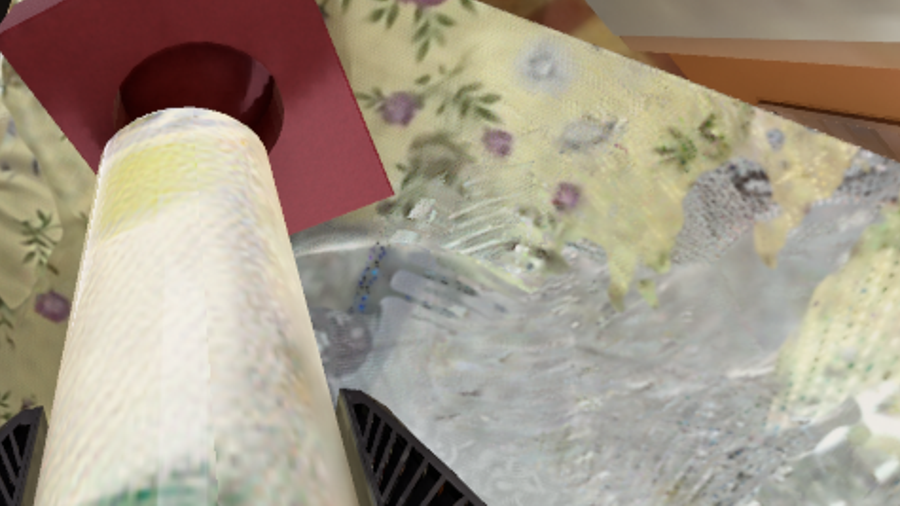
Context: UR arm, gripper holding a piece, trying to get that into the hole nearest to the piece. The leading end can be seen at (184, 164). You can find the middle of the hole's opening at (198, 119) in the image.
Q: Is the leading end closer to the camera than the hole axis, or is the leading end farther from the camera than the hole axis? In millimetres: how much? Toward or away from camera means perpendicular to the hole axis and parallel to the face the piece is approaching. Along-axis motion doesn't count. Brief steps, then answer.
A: Leading end at (184, 164), hole at (198, 119)
Gap along the axis ≈ 9.2 mm
Pushed straight in, it lands at (184, 148)
Its miss has a component of 27.9 px farther from the camera
Scale that way ≈ 2.41 px/mm
Offset = 27.9 / 2.41 = 11.6 mm
Answer: Farther, 11.6 mm

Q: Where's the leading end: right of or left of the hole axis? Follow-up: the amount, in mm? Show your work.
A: Leading end at (184, 164), hole at (198, 119)
Gap along the axis ≈ 9.2 mm
Pushed straight in, it lands at (184, 148)
Its miss has a component of 15.8 px left
Scale that way ≈ 2.91 px/mm
Offset = 15.8 / 2.91 = 5.4 mm
Answer: Left, 5.4 mm

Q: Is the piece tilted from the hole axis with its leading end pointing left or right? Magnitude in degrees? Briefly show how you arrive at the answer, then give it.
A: Leading end at (184, 164)
50 mm back along its center line: (189, 306)
If it were straight, that would be at (186, 286)
The difference has a component of 1.9 px right
At about 3.87 px/mm, that's 1.9 / 3.87 = 0.5 mm
Its tail end leans asin(0.5 / 50) = 1° that way, so its leading end points left
Answer: Left, 1°

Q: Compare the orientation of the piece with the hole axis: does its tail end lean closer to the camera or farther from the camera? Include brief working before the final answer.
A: Leading end at (184, 164)
50 mm back along its center line: (189, 306)
If it were straight, that would be at (186, 286)
The difference has a component of 23.2 px farther from the camera
At about 2.6 px/mm, that's 23.2 / 2.6 = 8.9 mm
Its tail end leans asin(8.9 / 50) = 10° that way, so its leading end points closer to the camera
Answer: Farther

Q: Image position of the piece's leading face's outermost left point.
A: (104, 168)

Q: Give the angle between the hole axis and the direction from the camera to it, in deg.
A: 33°

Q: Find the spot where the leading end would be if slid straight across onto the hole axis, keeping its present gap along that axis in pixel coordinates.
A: (199, 135)

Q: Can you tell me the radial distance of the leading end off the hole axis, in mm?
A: 12.8 mm
